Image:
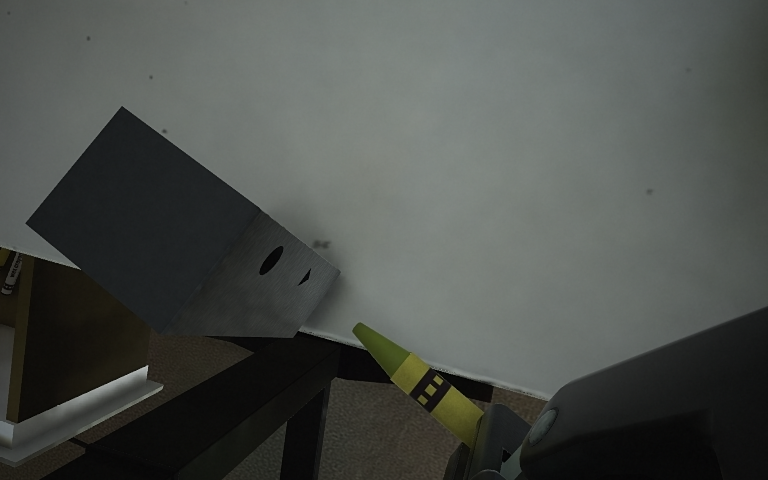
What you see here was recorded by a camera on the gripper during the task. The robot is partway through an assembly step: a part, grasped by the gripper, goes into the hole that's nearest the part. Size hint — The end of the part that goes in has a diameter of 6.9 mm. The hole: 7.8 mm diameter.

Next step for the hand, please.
Swing the part's back end 3° up in the image, pivoting on its leading end. Shift the part 9.3 mm toward the camera. Then guide it straight in.
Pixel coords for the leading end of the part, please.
(355, 326)
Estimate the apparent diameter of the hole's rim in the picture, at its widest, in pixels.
36 px
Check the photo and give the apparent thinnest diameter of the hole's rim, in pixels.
11 px
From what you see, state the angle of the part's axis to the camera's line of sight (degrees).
82°
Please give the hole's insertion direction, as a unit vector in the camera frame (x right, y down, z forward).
[-0.80, -0.57, 0.17]
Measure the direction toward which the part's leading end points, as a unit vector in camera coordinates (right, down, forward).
[-0.76, -0.61, 0.20]
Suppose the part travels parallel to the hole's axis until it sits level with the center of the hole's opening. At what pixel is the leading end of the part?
(280, 269)
